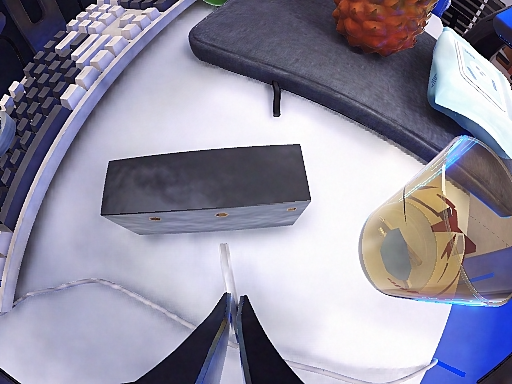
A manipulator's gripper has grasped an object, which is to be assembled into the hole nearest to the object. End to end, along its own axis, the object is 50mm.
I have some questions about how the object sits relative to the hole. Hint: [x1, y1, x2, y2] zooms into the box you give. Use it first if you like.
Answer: [170, 200, 280, 310]
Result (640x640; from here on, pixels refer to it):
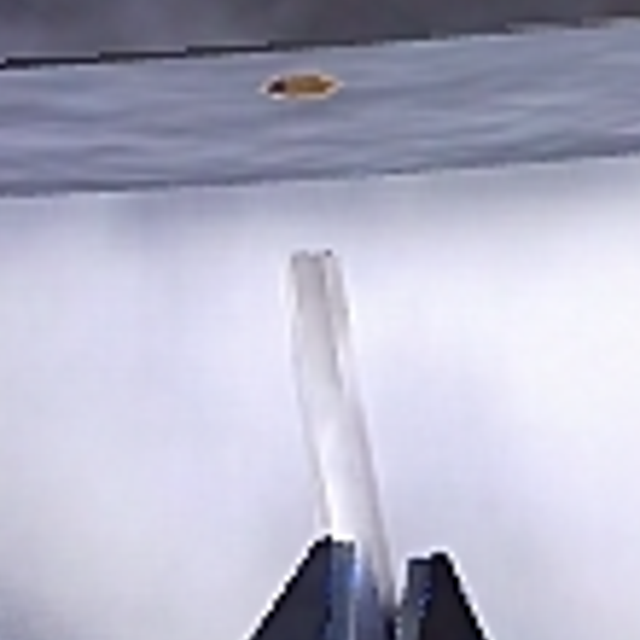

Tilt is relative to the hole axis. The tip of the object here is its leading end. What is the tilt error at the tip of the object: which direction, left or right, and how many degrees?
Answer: Left, 5°

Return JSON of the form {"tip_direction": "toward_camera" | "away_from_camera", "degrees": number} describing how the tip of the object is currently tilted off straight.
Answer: {"tip_direction": "away_from_camera", "degrees": 10}

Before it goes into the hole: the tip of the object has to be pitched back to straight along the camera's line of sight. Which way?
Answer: Toward the lens

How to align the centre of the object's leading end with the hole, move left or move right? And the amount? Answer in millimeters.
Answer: 0 mm

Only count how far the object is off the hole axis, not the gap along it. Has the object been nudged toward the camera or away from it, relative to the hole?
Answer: Away from it

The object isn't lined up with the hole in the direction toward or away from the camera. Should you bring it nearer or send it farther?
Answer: Nearer
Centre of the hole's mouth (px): [300, 86]
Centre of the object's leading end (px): [308, 260]
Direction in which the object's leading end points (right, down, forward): [-0.19, -0.85, 0.50]
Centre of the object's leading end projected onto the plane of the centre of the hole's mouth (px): [300, 106]
